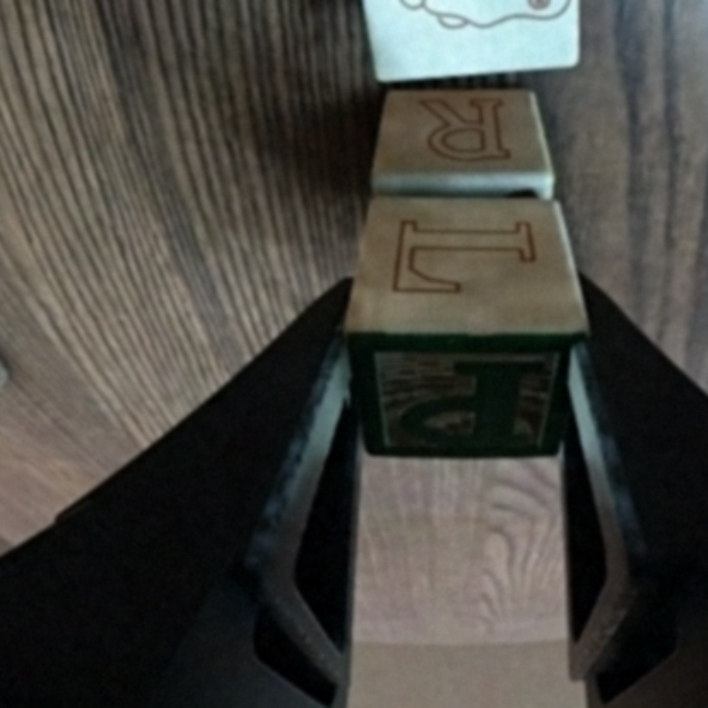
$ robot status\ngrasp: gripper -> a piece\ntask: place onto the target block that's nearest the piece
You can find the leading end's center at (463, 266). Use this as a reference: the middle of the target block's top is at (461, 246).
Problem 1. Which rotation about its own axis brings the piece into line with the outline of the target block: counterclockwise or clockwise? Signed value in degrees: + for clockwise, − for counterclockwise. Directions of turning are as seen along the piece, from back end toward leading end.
-1
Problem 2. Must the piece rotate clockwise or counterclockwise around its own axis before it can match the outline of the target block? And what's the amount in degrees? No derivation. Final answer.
1° counterclockwise
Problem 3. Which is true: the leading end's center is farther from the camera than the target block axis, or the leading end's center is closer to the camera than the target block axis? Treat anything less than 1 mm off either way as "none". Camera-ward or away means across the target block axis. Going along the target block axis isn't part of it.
farther
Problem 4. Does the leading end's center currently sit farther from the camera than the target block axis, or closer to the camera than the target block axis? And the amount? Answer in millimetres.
1.8 mm farther
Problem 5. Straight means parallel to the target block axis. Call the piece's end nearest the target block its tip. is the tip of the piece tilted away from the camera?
yes
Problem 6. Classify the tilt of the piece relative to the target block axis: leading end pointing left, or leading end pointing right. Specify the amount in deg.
0°
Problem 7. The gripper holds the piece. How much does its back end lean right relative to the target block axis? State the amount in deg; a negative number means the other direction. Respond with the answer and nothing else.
0
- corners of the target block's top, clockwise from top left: (368, 177), (555, 176), (539, 300), (383, 301)
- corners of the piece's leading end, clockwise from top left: (370, 193), (558, 194), (540, 325), (381, 324)
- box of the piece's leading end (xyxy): [370, 193, 558, 325]
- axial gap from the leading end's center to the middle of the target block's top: 3.2 mm
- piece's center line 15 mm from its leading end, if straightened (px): (464, 335)
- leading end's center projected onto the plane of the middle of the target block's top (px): (462, 253)
